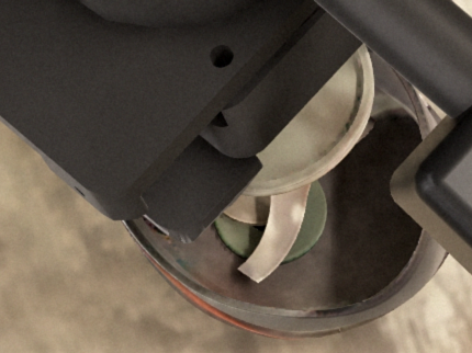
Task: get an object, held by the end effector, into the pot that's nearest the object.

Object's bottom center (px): (268, 95)
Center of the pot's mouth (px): (275, 165)
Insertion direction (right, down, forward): [-0.05, 0.26, 0.96]
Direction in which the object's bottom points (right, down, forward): [0.11, 0.23, 0.97]

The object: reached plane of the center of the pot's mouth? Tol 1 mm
No
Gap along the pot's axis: 20 mm
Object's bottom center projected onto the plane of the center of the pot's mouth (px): (262, 126)

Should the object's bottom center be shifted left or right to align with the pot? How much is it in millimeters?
4 mm right

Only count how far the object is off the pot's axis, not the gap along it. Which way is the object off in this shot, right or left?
It's off to the left.

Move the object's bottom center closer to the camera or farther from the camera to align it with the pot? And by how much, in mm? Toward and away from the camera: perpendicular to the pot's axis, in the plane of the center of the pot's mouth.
8 mm closer

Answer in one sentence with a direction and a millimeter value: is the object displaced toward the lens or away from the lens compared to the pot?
It is displaced 8 mm away from the lens.

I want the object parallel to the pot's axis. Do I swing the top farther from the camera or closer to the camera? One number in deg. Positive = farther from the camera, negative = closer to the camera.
3.2

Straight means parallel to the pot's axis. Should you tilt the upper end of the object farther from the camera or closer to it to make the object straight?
farther

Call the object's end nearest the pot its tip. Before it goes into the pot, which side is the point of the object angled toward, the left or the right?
It's angled toward the right.

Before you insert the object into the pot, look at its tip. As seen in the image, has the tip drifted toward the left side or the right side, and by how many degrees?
The right side, 8.6 degrees
